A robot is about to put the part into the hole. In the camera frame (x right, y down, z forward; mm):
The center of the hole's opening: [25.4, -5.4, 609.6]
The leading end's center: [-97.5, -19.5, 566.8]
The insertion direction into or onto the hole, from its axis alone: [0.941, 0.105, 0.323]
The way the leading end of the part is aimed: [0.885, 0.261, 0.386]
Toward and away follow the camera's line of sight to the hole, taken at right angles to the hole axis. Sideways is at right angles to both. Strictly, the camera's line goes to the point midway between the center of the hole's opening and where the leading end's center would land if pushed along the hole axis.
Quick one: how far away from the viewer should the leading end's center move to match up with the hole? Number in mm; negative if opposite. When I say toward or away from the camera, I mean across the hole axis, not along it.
1
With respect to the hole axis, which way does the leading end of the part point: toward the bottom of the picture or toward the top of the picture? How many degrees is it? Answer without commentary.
Down, 9°
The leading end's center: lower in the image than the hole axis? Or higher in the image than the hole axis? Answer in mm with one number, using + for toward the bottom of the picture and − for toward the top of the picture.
0
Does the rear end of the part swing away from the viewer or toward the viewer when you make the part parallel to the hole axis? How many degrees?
Away, 4°
